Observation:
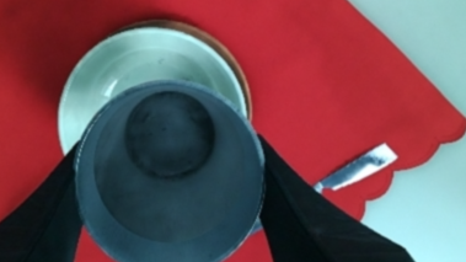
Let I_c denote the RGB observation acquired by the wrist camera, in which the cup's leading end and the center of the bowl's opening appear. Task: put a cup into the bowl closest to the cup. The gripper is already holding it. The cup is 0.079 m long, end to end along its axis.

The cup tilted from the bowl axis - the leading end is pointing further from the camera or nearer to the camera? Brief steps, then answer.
Leading end at (169, 134)
50 mm back along its center line: (169, 156)
If it were straight, that would be at (169, 164)
The difference has a component of 7.7 px nearer to the camera
At about 2.01 px/mm, that's 7.7 / 2.01 = 3.8 mm
Its tail end leans asin(3.8 / 50) = 4° that way, so its leading end points further from the camera
=> further
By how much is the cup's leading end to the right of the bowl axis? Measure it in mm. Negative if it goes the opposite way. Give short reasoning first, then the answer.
Leading end at (169, 134), bowl at (152, 122)
Gap along the axis ≈ 3.6 mm
Pushed straight in, it lands at (169, 132)
Its miss has a component of 18.3 px to the right
Scale that way ≈ 1.48 px/mm
Offset = 18.3 / 1.48 = 12.4 mm
=> 12.4
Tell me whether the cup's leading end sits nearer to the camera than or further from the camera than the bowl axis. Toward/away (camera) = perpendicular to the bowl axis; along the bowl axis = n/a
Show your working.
Leading end at (169, 134), bowl at (152, 122)
Gap along the axis ≈ 3.6 mm
Pushed straight in, it lands at (169, 132)
Its miss has a component of 7.8 px further from the camera
Scale that way ≈ 1.47 px/mm
Offset = 7.8 / 1.47 = 5.3 mm
=> further
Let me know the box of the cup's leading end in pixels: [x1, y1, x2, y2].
[126, 90, 212, 178]
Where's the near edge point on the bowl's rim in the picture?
(162, 32)
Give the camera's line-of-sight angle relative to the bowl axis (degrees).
15
